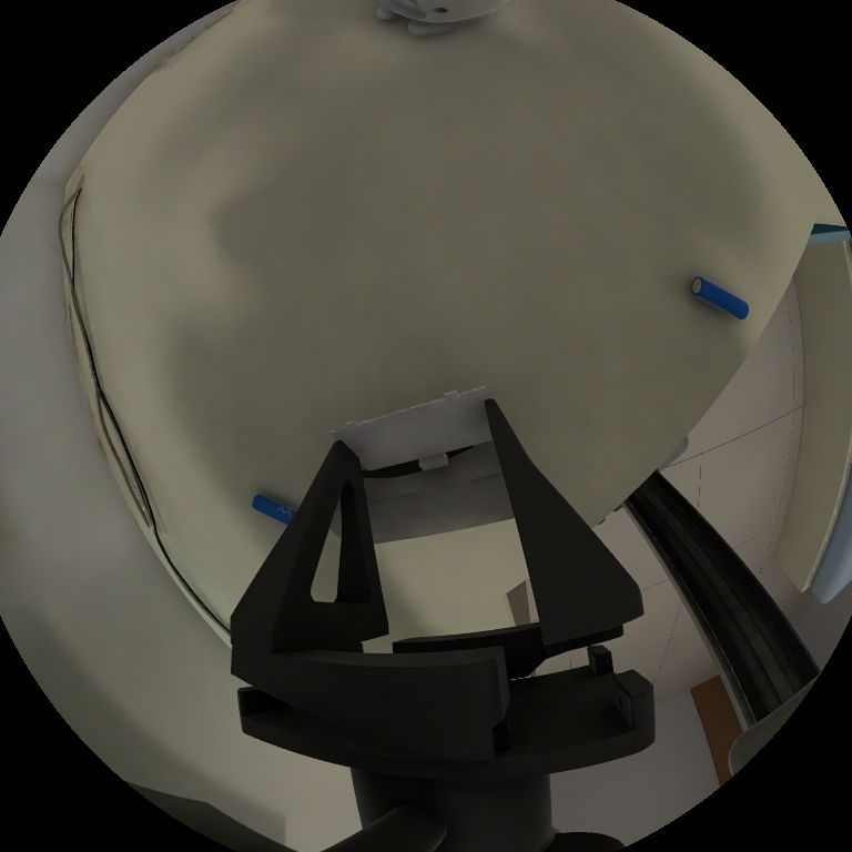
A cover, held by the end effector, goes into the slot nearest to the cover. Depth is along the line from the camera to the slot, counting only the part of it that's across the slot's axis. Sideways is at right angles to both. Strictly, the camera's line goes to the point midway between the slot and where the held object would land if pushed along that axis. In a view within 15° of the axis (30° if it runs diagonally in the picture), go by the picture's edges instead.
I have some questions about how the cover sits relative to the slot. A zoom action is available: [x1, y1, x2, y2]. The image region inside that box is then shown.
[300, 210, 690, 600]
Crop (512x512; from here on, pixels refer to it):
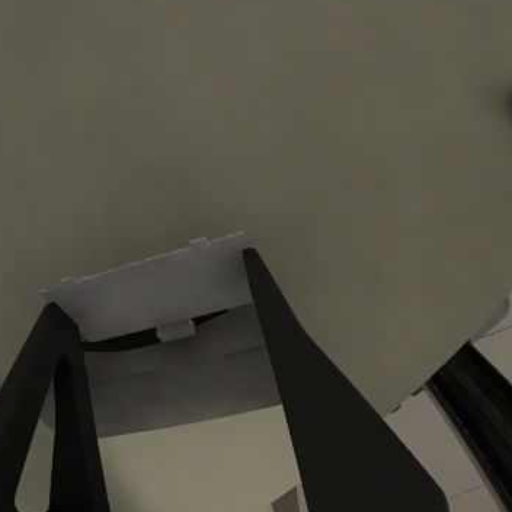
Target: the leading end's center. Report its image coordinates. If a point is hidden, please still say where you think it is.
(178, 332)
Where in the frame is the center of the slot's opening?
(139, 335)
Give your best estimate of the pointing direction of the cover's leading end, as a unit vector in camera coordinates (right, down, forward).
[0.34, 0.55, 0.76]
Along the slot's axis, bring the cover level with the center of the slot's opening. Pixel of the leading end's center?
(182, 340)
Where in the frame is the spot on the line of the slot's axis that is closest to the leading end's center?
(134, 328)
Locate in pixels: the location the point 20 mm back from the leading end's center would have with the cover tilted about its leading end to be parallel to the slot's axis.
(156, 289)
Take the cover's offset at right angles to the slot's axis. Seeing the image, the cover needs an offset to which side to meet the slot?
The left
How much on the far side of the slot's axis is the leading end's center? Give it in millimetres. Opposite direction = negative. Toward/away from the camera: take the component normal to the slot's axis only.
-12.3
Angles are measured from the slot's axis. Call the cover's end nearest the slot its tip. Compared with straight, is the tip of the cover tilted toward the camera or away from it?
The tip is tilted 10° away from the camera.
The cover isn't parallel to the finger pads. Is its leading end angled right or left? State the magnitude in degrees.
1° right
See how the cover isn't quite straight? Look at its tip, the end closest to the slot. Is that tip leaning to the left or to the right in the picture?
Right
